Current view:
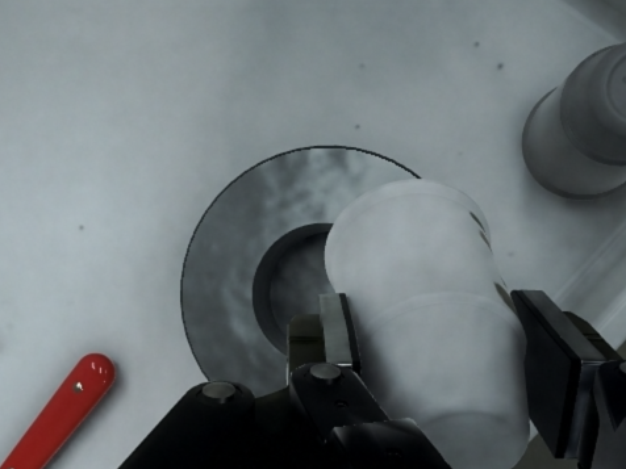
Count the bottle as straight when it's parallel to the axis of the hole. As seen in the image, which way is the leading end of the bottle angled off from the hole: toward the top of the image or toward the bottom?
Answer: top

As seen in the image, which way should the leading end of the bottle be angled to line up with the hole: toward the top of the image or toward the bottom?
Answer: bottom

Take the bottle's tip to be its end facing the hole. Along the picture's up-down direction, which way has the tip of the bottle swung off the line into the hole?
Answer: Upward

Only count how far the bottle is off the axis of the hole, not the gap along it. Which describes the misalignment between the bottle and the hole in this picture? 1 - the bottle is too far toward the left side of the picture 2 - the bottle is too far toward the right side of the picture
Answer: 2

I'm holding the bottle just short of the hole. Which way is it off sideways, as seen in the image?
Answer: Right.

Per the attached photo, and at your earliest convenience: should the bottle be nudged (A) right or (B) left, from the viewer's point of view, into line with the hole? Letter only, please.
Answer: B

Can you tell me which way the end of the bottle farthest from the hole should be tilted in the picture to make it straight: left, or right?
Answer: Left

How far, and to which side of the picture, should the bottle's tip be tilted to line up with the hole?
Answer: 9° to the right

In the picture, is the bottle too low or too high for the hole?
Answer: It's too high in the picture.
